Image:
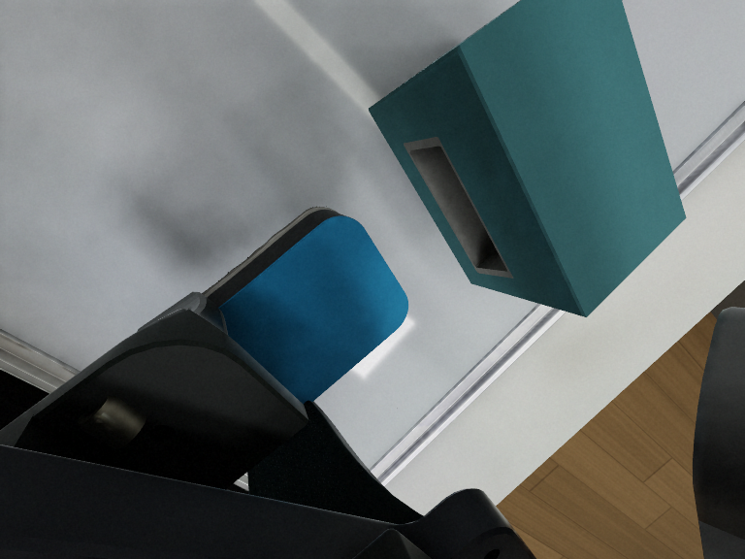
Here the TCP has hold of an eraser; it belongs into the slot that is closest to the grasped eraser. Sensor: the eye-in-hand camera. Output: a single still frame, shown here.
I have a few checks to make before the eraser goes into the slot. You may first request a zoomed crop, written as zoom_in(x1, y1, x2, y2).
zoom_in(220, 10, 580, 370)
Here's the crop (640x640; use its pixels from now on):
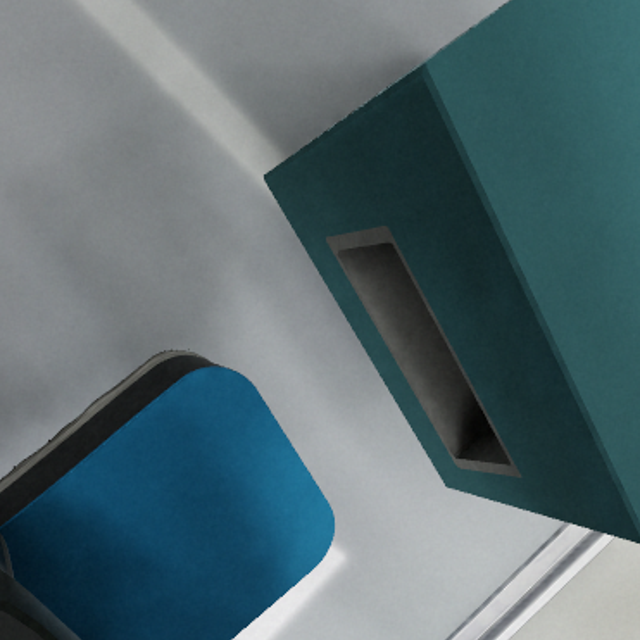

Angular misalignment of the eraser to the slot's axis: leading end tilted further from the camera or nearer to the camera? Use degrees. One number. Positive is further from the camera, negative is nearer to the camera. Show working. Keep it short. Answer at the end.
If it were straight, the eraser would be seen about 76° from end-on
It's seen about 77° from end-on
Its rear end leans 77 - 76 = 1° further from the camera, so its leading end points nearer to the camera
Final answer: -1

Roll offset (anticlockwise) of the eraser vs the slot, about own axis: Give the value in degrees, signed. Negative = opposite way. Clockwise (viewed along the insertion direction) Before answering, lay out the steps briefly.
Across its leading end, its midline runs from (230, 362) to (319, 500)
Matched to the slot, that would run from (224, 360) to (326, 504)
So it's rolled about 10° clockwise
Final answer: -10

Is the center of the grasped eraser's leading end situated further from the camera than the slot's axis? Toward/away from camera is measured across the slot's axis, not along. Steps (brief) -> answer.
Leading end at (278, 436), slot at (425, 361)
Gap along the axis ≈ 33.5 mm
Pushed straight in, it lands at (400, 336)
Its miss has a component of 3.9 px further from the camera
Scale that way ≈ 2.29 px/mm
Offset = 3.9 / 2.29 = 1.7 mm
Final answer: yes

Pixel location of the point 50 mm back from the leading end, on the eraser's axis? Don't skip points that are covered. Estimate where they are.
(74, 604)

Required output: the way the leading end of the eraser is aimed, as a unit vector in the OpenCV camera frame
[0.76, -0.63, 0.17]

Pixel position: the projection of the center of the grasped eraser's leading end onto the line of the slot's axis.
(303, 463)
